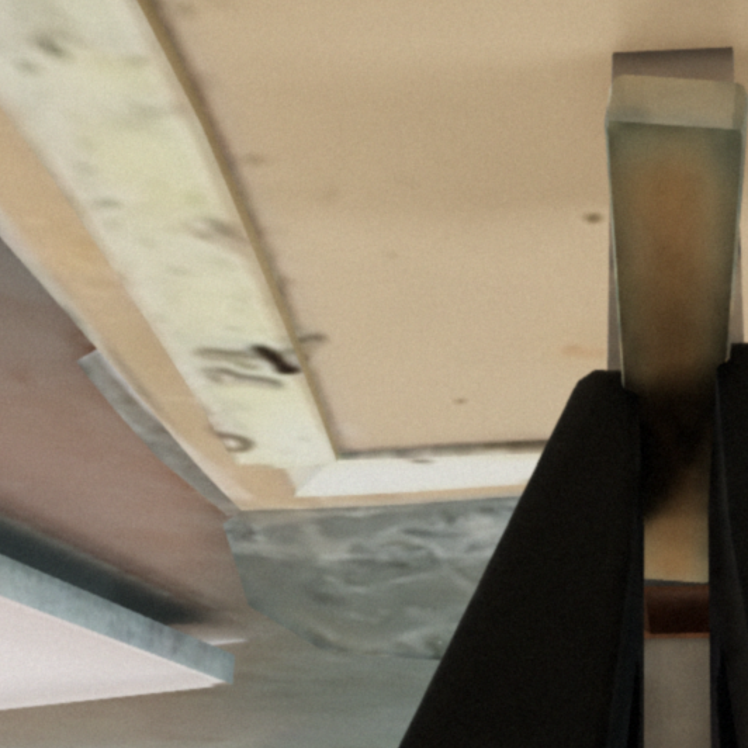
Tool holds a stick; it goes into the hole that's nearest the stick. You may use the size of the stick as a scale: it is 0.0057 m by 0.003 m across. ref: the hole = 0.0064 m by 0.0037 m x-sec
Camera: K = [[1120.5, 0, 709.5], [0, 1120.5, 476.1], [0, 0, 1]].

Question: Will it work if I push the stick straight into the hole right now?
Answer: Not yet. Tilt the stick's tail end 7° nearer to the camera, pivoting on its leading end. Roll it 5° anticlockwise, as seen from its tail end. Then push it straight in.

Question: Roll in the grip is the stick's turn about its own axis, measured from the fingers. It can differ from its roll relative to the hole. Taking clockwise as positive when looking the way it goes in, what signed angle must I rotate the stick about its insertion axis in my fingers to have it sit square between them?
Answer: -5°

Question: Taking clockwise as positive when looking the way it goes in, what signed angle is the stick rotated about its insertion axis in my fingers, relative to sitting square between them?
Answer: 5°

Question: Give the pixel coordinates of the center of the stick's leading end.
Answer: (674, 565)

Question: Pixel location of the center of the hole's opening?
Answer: (680, 611)

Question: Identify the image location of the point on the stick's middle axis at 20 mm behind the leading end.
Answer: (675, 419)

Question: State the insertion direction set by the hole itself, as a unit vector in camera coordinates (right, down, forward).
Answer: [-0.01, 0.38, 0.92]

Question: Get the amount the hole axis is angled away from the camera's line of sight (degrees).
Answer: 16

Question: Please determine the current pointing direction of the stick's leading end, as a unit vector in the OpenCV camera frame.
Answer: [-0.03, 0.49, 0.87]

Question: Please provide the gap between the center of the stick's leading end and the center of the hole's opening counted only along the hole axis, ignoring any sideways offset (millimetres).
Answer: 11.9

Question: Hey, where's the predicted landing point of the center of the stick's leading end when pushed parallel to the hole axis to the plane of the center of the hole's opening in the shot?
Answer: (677, 609)
